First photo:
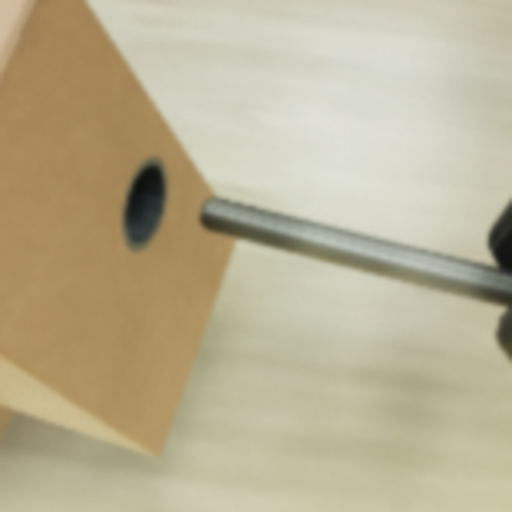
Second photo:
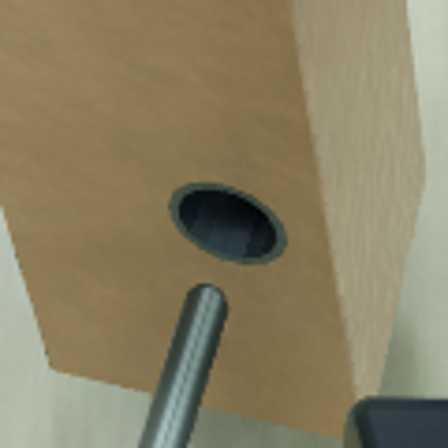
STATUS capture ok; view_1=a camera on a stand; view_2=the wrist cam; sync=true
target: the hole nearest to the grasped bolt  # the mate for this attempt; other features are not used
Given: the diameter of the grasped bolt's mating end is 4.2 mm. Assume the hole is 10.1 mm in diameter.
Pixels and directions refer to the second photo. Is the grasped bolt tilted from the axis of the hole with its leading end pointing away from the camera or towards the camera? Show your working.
If it were straight, the grasped bolt would be seen about 58° from end-on
It's seen about 63° from end-on
Its tail end leans 63 - 58 = 5° away from the camera, so its leading end points towards the camera
=> Towards
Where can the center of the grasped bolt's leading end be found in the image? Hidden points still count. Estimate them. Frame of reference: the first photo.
[204, 211]
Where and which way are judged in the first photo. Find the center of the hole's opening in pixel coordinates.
[145, 204]
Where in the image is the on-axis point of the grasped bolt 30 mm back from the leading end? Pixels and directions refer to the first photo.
[441, 272]
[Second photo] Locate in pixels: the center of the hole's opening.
[227, 224]
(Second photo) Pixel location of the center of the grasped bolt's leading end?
[210, 292]
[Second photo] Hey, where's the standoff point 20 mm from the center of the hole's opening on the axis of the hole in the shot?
[167, 407]
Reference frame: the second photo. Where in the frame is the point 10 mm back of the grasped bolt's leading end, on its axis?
[179, 391]
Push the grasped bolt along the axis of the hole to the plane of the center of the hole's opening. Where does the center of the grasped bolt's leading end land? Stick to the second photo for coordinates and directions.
[233, 222]
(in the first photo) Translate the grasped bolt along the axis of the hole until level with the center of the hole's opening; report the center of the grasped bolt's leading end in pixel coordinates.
[146, 198]
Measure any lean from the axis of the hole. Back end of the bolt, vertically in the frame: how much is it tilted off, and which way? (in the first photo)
2°, down
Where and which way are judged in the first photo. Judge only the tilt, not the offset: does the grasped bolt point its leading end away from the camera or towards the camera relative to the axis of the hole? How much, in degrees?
Towards, 4°
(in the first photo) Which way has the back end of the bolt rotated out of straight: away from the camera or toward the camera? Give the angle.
Away from the camera, 4°
